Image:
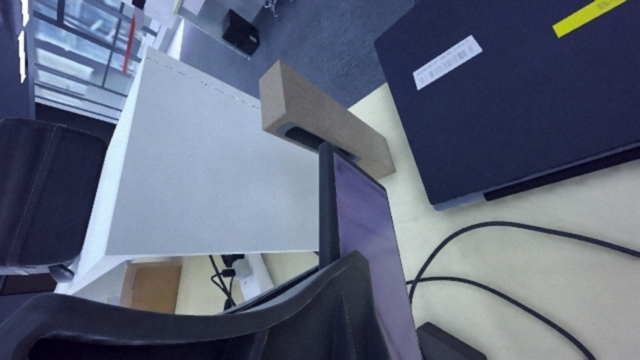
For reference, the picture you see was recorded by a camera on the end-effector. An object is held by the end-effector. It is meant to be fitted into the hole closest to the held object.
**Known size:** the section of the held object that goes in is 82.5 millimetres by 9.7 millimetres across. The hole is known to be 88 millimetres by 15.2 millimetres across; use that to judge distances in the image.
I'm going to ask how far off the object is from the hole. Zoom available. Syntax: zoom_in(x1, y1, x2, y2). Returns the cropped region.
zoom_in(200, 30, 480, 310)
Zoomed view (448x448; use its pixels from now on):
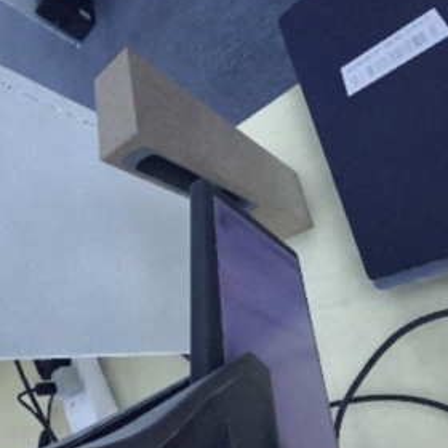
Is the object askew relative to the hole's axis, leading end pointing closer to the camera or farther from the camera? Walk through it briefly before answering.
If it were straight, the object would be seen about 66° from end-on
It's seen about 51° from end-on
Its back end leans 66 - 51 = 15° closer to the camera, so its leading end points farther from the camera
Answer: farther
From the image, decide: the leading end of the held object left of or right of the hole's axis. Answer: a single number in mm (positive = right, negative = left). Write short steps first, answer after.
Leading end at [249, 220], hole at [200, 187]
Gap along the axis ≈ 30.6 mm
Pushed straight in, it lands at [237, 170]
Its miss has a component of 39.7 px right
Scale that way ≈ 1.82 px/mm
Offset = 39.7 / 1.82 = 21.8 mm
Answer: 21.8
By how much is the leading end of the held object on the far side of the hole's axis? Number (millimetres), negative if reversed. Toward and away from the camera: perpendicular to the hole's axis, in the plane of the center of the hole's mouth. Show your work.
Leading end at [249, 220], hole at [200, 187]
Gap along the axis ≈ 30.6 mm
Pushed straight in, it lands at [237, 170]
Its miss has a component of 8.6 px closer to the camera
Scale that way ≈ 0.96 px/mm
Offset = 8.6 / 0.96 = 9.0 mm
Answer: -9.0
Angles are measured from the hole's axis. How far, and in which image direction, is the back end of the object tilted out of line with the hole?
6° to the left
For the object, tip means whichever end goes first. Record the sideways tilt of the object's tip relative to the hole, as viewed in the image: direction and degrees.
Right, 6°
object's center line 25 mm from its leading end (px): [254, 262]
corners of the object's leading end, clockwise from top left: [189, 182], [203, 173], [296, 251], [284, 256]
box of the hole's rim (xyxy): [138, 154, 248, 212]
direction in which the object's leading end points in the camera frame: [-0.01, -0.80, 0.60]
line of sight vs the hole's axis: 59°
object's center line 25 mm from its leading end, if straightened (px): [260, 267]
